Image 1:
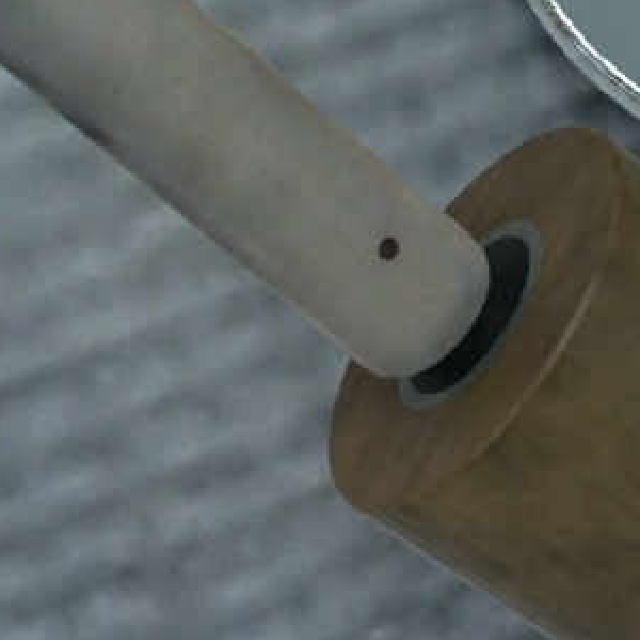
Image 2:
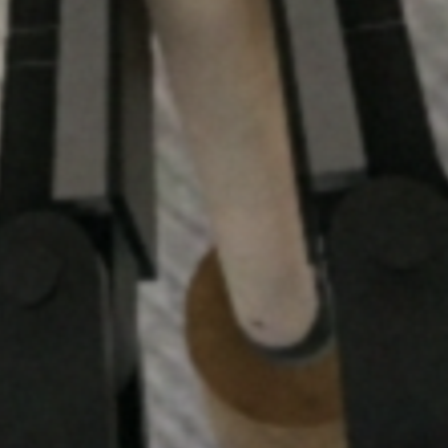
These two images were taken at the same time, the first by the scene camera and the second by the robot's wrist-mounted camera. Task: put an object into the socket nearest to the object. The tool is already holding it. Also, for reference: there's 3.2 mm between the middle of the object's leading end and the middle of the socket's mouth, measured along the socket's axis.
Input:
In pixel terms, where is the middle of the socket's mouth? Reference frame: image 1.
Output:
[469, 315]
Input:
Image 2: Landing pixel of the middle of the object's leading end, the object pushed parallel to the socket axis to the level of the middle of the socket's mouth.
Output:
[277, 315]
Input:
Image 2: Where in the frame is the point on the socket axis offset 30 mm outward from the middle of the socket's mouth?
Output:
[275, 224]
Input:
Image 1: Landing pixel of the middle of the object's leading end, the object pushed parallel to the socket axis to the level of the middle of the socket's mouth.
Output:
[464, 336]
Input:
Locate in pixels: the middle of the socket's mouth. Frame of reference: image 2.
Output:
[290, 312]
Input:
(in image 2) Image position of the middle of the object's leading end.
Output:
[276, 306]
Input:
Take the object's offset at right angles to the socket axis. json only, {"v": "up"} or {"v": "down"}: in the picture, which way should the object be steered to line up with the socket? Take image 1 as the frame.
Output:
{"v": "up"}
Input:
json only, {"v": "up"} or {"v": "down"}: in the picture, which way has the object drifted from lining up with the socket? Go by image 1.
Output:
{"v": "down"}
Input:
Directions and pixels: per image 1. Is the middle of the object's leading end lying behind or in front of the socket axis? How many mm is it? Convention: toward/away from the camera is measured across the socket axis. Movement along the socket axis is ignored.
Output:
in front, 1.7 mm
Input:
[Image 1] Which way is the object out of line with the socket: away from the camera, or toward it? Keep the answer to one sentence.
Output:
It is out of line toward the camera.
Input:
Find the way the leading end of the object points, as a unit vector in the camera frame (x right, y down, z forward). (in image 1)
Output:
[0.66, 0.56, 0.49]
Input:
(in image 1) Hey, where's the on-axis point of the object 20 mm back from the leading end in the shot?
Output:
[291, 195]
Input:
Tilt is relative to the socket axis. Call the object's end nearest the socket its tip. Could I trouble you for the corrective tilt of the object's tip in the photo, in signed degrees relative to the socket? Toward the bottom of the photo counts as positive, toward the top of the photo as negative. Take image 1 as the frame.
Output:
-5°
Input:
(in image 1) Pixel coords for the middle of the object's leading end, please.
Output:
[437, 318]
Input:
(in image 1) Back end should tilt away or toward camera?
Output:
away
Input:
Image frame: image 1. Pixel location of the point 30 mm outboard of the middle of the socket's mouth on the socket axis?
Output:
[218, 144]
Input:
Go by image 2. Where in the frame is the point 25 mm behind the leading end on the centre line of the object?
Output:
[265, 254]
